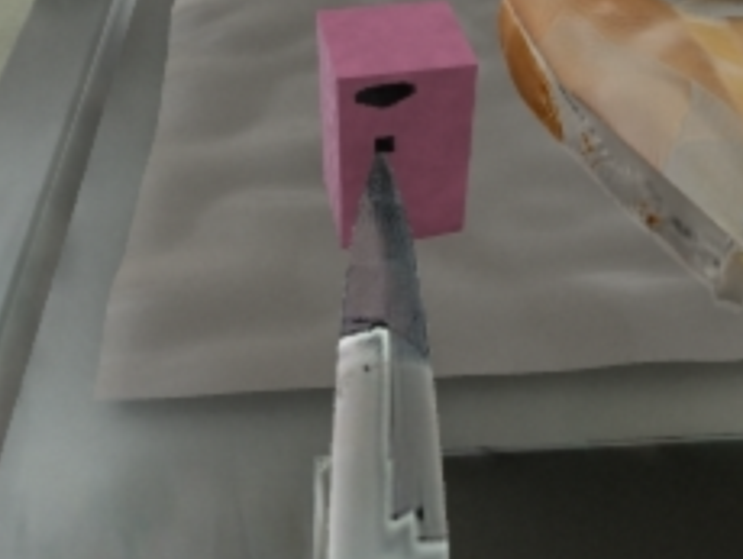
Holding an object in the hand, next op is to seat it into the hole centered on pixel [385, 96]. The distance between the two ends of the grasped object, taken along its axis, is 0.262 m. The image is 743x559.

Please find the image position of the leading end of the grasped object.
(380, 155)

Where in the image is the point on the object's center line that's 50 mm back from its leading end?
(383, 297)

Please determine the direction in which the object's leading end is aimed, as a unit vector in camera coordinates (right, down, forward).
[-0.04, -0.64, 0.76]

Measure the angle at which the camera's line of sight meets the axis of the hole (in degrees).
36°

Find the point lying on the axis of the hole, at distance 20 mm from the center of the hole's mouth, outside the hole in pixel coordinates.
(402, 143)

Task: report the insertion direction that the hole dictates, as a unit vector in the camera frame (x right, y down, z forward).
[-0.22, -0.68, 0.70]

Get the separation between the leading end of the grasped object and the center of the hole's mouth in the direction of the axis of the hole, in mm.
18.5 mm

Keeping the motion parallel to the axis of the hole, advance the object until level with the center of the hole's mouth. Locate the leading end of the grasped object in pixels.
(366, 111)

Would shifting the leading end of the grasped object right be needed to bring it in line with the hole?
yes

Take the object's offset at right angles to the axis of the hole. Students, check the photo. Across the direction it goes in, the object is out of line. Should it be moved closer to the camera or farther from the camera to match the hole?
Closer

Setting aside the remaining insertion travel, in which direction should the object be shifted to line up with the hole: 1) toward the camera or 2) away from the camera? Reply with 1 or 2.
1

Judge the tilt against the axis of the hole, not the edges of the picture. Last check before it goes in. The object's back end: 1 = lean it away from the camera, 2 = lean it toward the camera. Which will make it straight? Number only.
1
